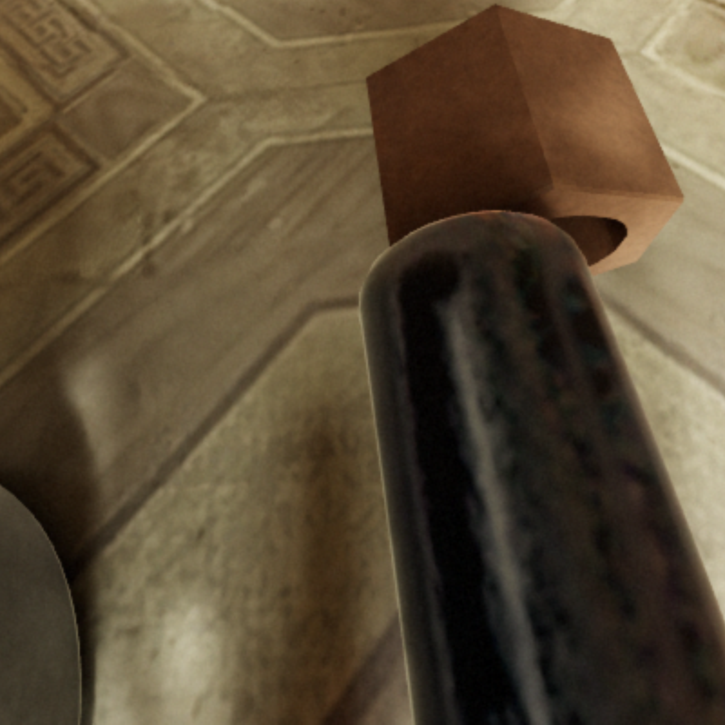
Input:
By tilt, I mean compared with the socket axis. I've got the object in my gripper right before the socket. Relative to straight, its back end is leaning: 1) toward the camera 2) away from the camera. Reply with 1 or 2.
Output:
1
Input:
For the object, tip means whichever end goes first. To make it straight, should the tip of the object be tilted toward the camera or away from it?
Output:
The tip should be tilted 2° toward the camera.
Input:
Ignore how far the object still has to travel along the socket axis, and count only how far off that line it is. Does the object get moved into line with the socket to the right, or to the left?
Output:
right
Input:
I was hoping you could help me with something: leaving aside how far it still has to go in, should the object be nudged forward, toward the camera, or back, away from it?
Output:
back
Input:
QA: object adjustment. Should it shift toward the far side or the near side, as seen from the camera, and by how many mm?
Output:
Far side, 18 mm
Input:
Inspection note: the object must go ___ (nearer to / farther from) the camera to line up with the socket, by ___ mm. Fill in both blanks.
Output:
Farther from, 18 mm
